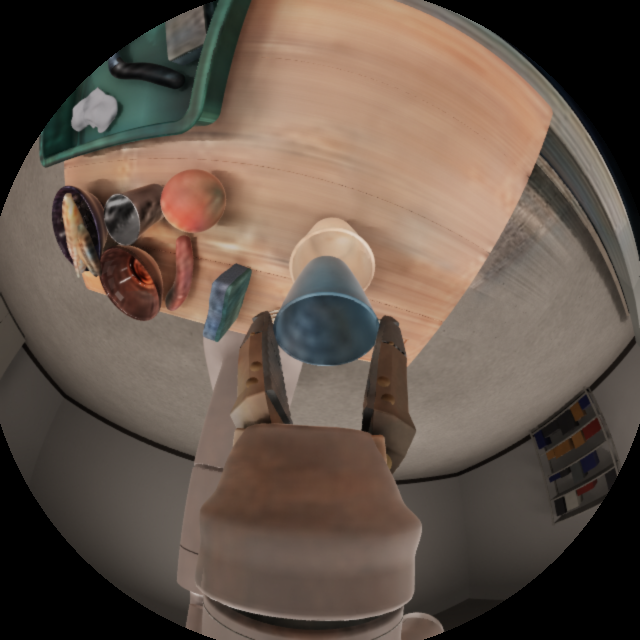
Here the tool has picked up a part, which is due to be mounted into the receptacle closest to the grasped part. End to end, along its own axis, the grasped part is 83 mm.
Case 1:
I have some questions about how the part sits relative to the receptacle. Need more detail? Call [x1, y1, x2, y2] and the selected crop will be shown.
[270, 210, 420, 360]
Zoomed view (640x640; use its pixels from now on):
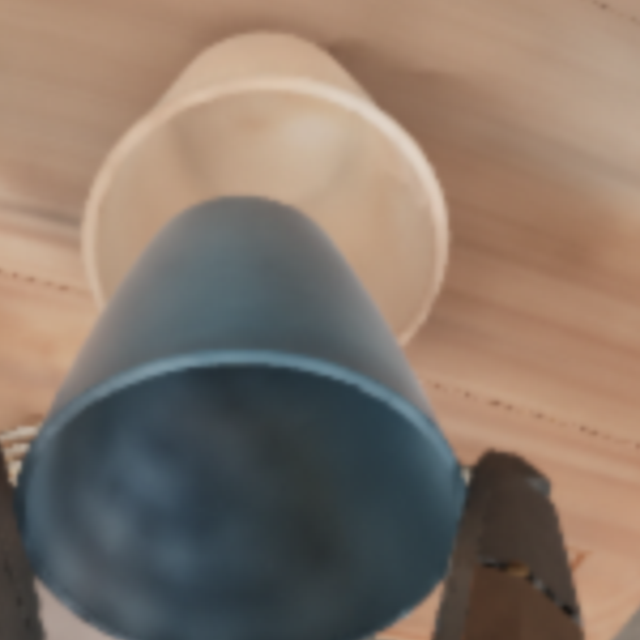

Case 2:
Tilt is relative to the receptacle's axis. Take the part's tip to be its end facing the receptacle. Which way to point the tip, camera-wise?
Away from the camera.

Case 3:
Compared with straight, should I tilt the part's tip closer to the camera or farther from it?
Farther from the camera.

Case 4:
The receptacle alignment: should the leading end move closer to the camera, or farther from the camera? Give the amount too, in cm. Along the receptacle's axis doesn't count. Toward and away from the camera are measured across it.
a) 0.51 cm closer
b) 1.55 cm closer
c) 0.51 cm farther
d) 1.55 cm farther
a

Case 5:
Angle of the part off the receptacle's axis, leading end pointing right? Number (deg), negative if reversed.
0
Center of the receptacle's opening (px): [265, 255]
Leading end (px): [241, 280]
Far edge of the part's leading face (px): [242, 359]
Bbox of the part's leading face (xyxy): [142, 192, 341, 358]
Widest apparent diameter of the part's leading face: 199 px
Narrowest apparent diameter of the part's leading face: 166 px
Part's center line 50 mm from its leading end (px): [241, 415]
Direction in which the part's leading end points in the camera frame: [0.03, -0.69, 0.72]
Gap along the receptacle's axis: 0.30 cm
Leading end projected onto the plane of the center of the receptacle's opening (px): [242, 273]
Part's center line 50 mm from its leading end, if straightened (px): [239, 405]
